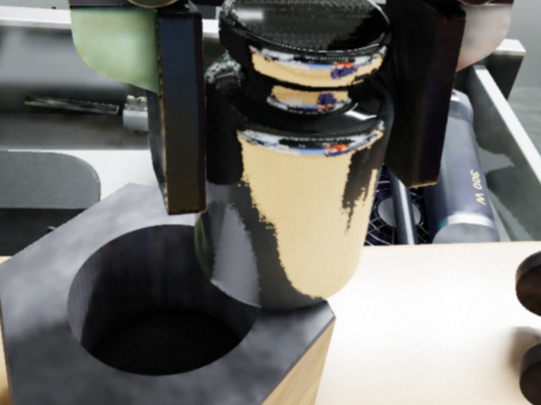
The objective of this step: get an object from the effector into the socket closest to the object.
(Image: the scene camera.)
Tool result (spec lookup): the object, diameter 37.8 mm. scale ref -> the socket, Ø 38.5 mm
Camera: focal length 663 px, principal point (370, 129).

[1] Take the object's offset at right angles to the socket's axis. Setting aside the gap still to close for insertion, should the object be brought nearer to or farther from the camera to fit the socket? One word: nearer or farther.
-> nearer
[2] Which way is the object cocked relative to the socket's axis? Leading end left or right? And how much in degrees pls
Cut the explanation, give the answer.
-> Right, 1°
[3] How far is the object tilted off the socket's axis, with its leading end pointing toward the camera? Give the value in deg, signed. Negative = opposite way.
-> 1
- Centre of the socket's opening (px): (168, 291)
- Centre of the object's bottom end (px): (278, 245)
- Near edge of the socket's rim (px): (154, 375)
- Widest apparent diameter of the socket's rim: 196 px
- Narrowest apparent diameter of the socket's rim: 150 px
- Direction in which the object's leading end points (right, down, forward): [-0.17, 0.80, 0.57]
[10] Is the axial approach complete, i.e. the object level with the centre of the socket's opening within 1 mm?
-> Yes
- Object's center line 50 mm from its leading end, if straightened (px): (307, 62)
